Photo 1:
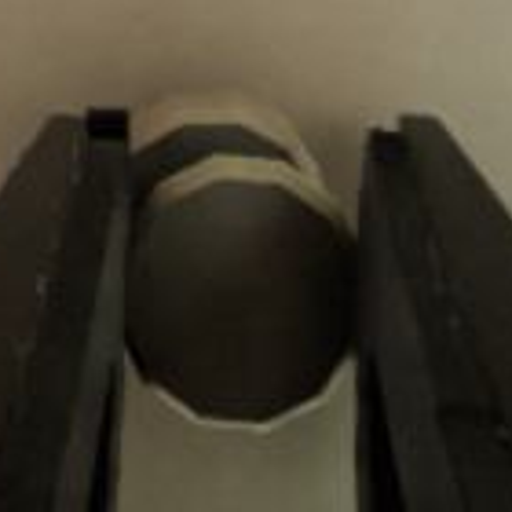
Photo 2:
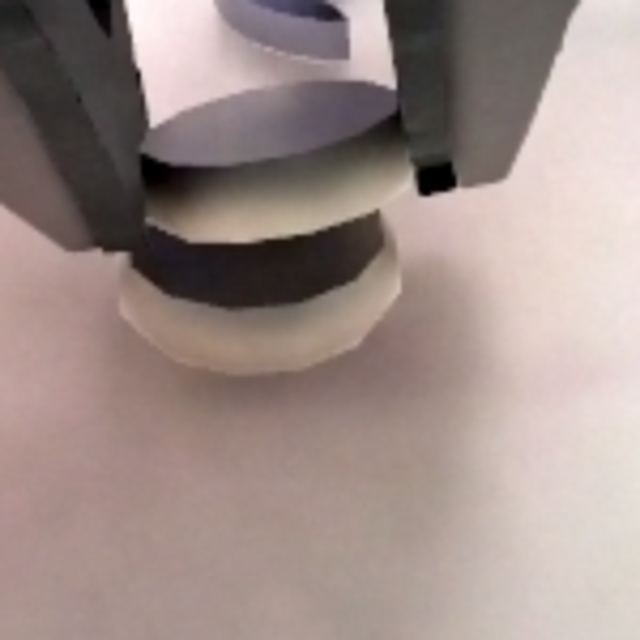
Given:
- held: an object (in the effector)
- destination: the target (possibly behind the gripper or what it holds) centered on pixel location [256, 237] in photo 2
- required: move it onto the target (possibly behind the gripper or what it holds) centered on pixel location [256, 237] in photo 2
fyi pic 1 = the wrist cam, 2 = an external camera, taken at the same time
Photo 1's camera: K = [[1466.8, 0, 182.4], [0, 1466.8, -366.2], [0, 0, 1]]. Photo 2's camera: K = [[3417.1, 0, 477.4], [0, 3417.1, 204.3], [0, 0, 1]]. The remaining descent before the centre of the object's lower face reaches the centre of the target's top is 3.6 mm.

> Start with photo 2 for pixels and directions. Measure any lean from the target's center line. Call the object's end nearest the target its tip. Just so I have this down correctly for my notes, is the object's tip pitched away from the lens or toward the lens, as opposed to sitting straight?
Toward
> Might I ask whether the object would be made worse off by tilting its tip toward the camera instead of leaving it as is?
Yes
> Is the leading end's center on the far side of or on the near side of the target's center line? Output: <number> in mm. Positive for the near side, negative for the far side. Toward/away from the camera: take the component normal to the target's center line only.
2
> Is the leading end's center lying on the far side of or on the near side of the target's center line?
Near side
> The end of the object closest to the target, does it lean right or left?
It leans right.
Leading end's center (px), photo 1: [240, 277]
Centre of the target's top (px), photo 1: [209, 224]
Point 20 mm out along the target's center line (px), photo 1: [248, 414]
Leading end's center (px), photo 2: [284, 197]
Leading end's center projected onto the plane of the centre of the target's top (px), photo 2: [288, 252]
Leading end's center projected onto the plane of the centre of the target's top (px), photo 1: [233, 249]
